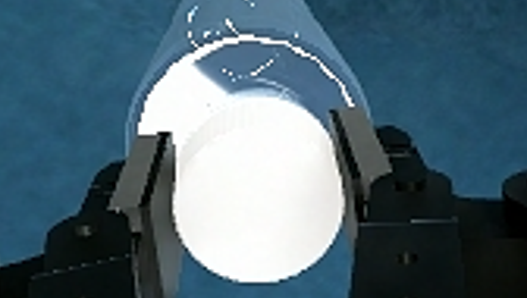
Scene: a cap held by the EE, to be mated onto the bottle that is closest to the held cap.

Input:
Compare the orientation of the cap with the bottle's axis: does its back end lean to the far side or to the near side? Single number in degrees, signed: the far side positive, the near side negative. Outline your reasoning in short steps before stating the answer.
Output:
Leading end at x=257, y=172
10 mm back along its center line: x=258, y=196
If it were straight, that would be at x=258, y=190
The difference has a component of 6.2 px to the far side
At about 5.22 px/mm, that's 6.2 / 5.22 = 1.2 mm
Its back end leans asin(1.2 / 10) = 7° that way, so its leading end points to the near side
=> 7
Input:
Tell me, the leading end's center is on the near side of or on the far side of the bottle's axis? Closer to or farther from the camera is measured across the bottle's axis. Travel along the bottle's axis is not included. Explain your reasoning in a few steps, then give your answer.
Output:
Leading end at x=257, y=172, bottle at x=256, y=162
Gap along the axis ≈ 16.3 mm
Pushed straight on, it lands at x=255, y=148
Its miss has a component of 14.7 px to the near side
Scale that way ≈ 4.51 px/mm
Offset = 14.7 / 4.51 = 3.3 mm
=> Near side
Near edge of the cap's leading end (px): x=252, y=96
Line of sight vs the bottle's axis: 18°
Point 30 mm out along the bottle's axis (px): x=259, y=214
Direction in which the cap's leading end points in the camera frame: [-0.06, -0.23, 0.97]
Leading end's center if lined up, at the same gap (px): x=257, y=188
